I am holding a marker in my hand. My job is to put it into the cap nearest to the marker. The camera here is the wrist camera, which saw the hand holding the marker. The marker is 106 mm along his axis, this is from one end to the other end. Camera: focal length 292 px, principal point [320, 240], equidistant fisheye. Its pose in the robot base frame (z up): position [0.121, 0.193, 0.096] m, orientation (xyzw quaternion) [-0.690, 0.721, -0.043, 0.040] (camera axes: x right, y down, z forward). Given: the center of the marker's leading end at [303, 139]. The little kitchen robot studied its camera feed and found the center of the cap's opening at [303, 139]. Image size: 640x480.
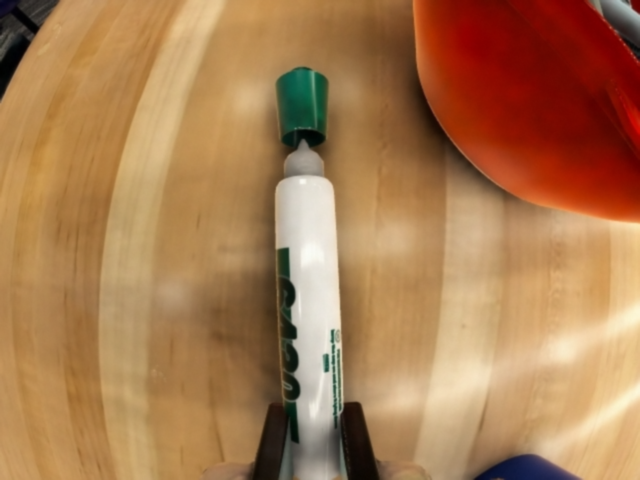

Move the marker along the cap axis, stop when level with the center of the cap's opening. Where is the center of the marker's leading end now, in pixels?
[303, 136]

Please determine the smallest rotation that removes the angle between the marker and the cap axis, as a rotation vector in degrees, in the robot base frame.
[0, -1, 0]

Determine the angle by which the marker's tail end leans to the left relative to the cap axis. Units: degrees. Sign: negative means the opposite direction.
0

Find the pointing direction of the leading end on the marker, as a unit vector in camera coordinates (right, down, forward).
[-0.04, -0.99, 0.13]

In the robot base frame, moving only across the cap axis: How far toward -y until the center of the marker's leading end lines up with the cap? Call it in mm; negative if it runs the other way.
0.0

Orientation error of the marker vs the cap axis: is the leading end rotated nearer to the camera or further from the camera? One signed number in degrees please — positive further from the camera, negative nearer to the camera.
+1

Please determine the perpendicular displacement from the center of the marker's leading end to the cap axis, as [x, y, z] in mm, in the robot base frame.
[0.0, 0.0, -2.3]

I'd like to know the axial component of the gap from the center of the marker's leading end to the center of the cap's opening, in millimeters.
1.3

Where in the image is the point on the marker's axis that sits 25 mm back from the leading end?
[305, 216]

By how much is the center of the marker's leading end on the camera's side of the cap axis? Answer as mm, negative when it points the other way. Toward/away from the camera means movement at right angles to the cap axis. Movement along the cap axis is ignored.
+2.3

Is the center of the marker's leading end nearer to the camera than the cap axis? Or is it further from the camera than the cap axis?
nearer

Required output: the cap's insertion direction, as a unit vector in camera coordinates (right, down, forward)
[-0.04, -0.99, 0.11]
